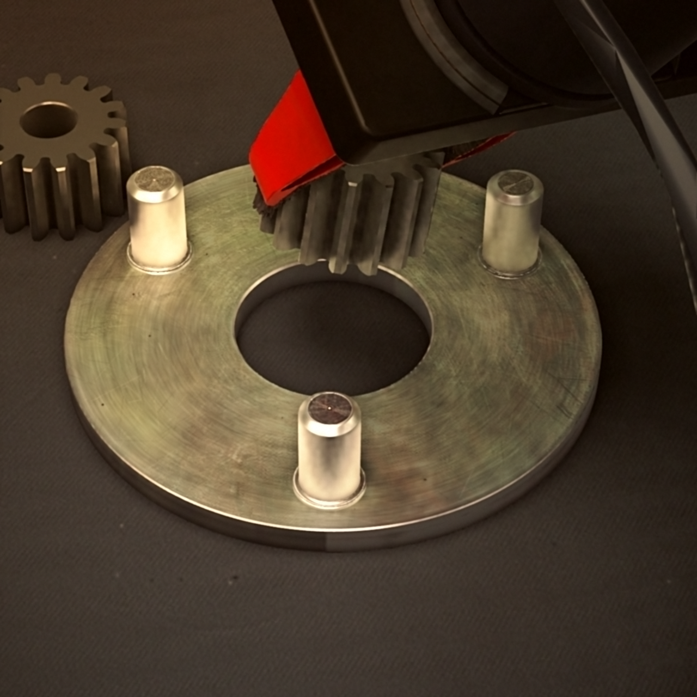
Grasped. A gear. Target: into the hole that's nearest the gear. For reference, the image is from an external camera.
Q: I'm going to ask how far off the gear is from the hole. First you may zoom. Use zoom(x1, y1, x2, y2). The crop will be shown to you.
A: zoom(120, 120, 540, 540)
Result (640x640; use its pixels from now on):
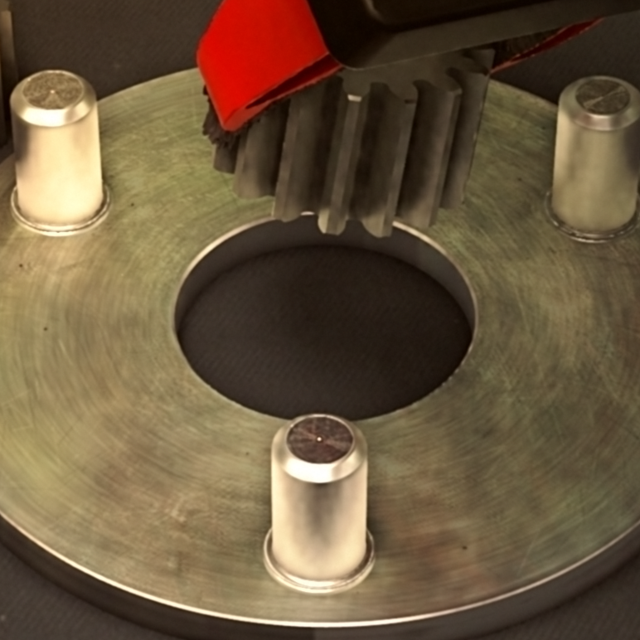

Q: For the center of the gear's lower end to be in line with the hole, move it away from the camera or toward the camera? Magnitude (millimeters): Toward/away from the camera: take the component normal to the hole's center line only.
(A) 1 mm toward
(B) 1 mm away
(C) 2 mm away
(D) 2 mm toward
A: D

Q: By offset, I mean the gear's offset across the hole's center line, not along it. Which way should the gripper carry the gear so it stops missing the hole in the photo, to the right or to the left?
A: It should carry it to the left.

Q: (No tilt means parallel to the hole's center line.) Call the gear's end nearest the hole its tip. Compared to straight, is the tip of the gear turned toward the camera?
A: Yes

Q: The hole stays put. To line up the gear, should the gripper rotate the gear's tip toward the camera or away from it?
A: Rotate the tip 10° away from the camera.

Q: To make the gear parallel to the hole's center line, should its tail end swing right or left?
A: Left

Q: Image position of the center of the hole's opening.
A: (325, 312)

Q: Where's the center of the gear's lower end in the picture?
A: (338, 166)

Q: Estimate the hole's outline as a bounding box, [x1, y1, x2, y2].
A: [175, 211, 475, 419]

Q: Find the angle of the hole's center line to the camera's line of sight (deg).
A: 46°

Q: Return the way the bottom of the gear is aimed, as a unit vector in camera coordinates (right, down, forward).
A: [-0.15, 0.81, 0.57]

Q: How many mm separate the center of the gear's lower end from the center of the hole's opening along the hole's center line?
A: 31 mm

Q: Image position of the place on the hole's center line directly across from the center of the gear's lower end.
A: (325, 174)

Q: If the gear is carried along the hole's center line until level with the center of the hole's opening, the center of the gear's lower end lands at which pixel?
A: (337, 304)
